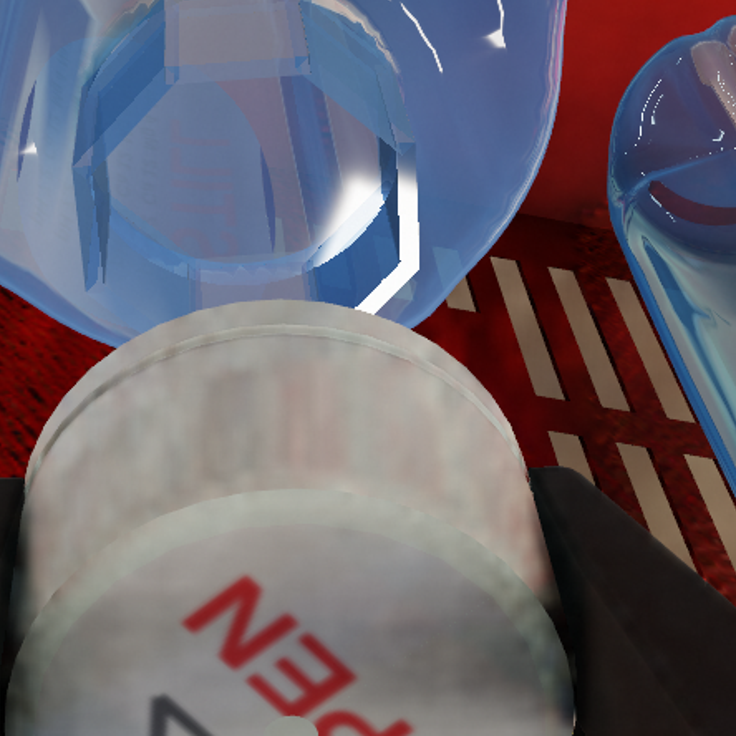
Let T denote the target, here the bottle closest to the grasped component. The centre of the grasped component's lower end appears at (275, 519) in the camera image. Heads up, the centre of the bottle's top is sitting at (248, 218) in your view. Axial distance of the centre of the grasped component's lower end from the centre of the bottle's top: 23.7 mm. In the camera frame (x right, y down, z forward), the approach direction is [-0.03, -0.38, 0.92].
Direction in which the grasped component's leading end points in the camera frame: [-0.02, -0.38, 0.92]
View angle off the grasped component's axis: 35.4°
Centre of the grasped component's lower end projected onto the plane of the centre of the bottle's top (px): (258, 332)
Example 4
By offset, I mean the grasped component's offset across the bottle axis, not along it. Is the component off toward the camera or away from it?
away
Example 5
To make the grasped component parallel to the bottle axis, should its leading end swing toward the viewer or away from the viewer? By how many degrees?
0.2° toward
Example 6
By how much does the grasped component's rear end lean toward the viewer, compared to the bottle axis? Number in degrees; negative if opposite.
0.2
